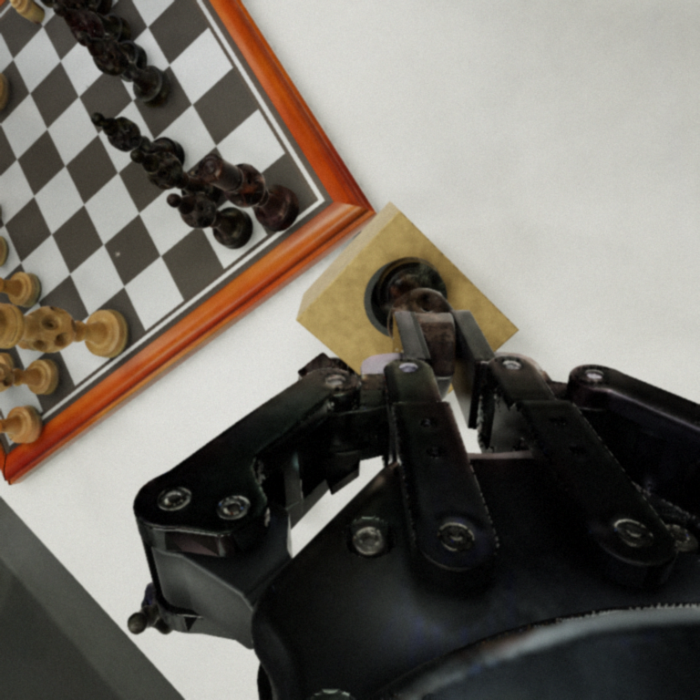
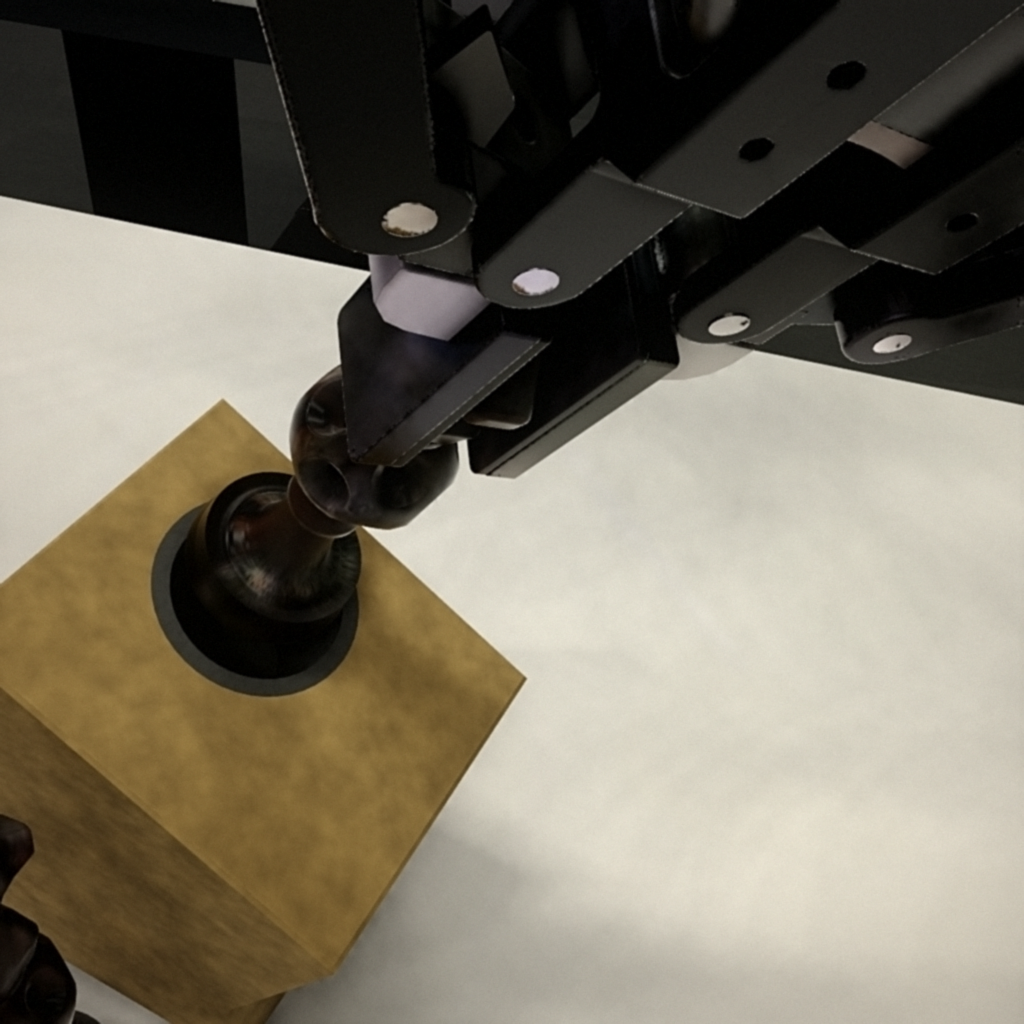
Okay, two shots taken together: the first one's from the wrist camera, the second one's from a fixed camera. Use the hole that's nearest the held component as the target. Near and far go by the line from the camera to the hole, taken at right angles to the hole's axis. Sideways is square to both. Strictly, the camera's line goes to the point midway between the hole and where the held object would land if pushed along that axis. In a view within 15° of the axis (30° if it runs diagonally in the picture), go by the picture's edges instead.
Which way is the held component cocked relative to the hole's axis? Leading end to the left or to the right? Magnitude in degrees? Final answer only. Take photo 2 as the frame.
Left, 0.5°
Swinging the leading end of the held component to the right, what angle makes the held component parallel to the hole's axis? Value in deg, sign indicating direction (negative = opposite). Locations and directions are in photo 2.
0.5
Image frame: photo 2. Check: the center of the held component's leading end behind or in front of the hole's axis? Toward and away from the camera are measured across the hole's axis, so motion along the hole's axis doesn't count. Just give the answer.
Behind
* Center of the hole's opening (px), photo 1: (405, 300)
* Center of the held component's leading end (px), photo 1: (409, 289)
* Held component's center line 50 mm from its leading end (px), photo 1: (427, 323)
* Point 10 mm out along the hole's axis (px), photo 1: (408, 306)
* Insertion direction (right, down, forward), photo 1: [-0.01, -0.35, 0.94]
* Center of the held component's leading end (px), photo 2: (267, 565)
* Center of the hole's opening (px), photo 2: (259, 593)
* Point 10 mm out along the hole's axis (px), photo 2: (280, 570)
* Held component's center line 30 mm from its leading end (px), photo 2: (336, 490)
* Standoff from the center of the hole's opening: 0.6 mm
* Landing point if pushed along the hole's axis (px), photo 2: (265, 567)
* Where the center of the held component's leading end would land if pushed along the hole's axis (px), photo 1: (409, 289)
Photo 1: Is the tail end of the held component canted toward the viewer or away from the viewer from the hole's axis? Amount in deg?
Away, 0.4°
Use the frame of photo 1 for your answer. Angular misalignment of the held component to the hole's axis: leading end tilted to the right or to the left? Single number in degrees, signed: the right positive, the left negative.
-0.4
